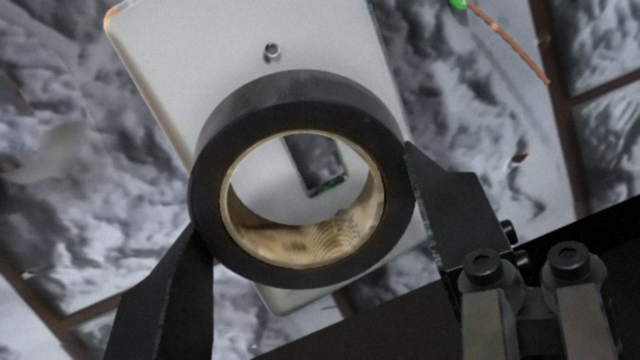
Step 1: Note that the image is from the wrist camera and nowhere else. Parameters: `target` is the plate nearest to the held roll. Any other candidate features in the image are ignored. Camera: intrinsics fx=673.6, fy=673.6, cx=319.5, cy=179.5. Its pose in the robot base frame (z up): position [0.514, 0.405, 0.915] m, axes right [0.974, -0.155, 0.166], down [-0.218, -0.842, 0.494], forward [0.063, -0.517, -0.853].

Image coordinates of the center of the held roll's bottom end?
(300, 166)

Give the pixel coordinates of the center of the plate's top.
(300, 145)

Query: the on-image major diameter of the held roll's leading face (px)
212 px

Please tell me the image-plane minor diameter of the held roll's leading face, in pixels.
181 px

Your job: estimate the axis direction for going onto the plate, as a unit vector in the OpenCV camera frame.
[-0.17, -0.49, 0.85]

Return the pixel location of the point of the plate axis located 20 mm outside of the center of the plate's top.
(310, 177)

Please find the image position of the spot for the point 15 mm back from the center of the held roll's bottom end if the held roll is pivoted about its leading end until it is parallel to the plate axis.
(308, 195)

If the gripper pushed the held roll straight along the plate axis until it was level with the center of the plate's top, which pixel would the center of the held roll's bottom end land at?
(290, 133)

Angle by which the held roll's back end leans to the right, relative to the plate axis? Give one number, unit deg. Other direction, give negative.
-7

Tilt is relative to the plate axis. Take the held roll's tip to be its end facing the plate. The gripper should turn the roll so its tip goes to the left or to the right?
So the tip goes to the left.

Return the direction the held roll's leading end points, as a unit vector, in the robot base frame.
[0.12, 0.02, -0.99]

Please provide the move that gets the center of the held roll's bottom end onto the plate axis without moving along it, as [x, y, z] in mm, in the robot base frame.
[2.3, -4.5, 0.0]

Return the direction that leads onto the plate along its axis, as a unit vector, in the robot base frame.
[0.00, 0.00, -1.00]

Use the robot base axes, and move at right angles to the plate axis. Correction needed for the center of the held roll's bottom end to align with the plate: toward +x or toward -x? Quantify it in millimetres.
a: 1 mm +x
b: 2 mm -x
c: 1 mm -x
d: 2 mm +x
d

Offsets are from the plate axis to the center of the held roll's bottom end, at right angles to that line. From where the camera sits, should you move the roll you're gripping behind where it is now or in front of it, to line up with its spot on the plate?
Behind

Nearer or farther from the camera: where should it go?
farther

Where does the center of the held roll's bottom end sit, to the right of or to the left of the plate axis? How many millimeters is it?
left, 2 mm

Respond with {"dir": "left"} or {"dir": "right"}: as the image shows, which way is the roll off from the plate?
{"dir": "left"}
